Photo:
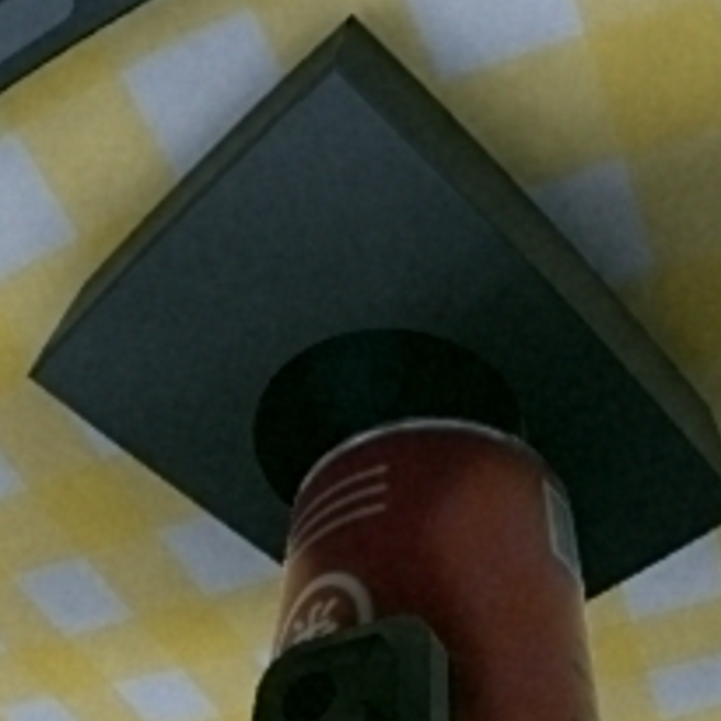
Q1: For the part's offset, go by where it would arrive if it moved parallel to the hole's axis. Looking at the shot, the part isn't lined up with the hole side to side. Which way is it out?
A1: Right
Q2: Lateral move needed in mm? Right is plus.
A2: -8 mm
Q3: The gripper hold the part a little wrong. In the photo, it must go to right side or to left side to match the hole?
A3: Left side
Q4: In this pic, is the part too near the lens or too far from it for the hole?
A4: Too far
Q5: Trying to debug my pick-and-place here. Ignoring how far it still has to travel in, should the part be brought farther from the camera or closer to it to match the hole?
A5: Closer
